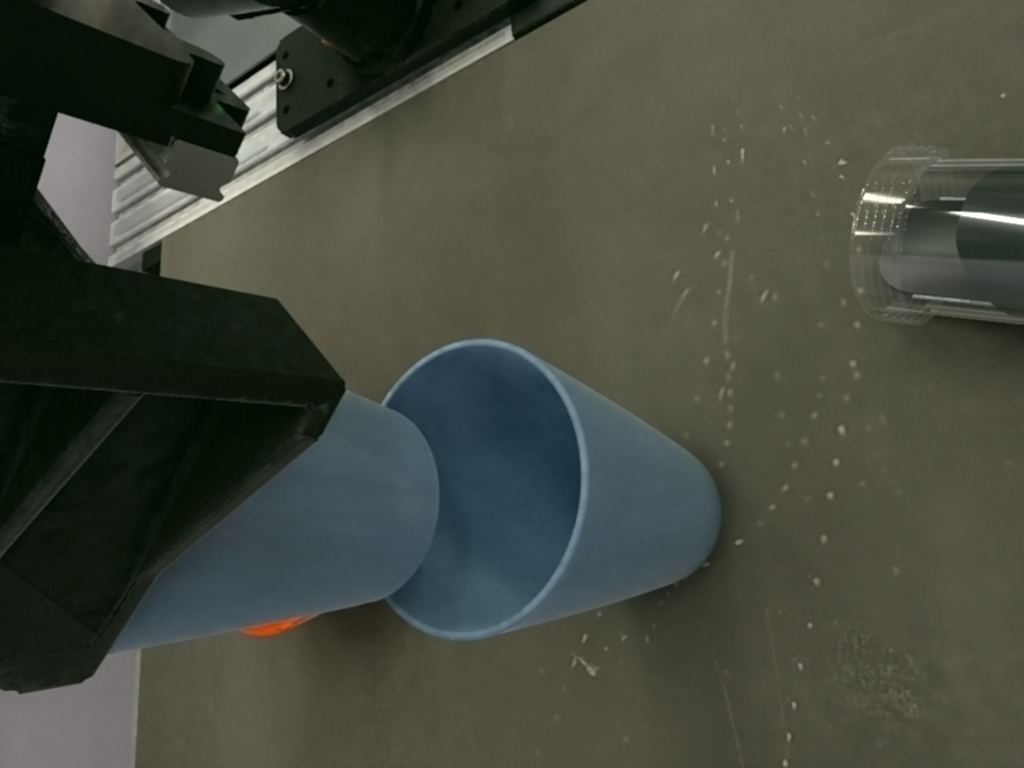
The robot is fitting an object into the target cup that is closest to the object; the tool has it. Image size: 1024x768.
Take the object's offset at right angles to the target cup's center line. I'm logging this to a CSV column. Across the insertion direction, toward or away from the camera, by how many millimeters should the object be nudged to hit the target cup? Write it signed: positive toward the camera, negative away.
20.4

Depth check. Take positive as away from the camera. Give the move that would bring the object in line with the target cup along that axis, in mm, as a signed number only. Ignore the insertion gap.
-20.4

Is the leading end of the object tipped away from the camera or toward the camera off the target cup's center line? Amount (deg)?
away, 1°

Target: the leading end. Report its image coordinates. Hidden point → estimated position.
[366, 503]

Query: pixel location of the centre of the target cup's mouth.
[458, 484]

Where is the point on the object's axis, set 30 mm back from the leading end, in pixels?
[283, 494]

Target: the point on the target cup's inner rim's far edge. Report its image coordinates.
[360, 473]

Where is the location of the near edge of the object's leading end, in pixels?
[439, 513]

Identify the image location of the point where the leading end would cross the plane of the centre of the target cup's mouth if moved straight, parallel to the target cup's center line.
[403, 506]

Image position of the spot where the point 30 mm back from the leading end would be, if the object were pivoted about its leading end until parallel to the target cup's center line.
[281, 494]
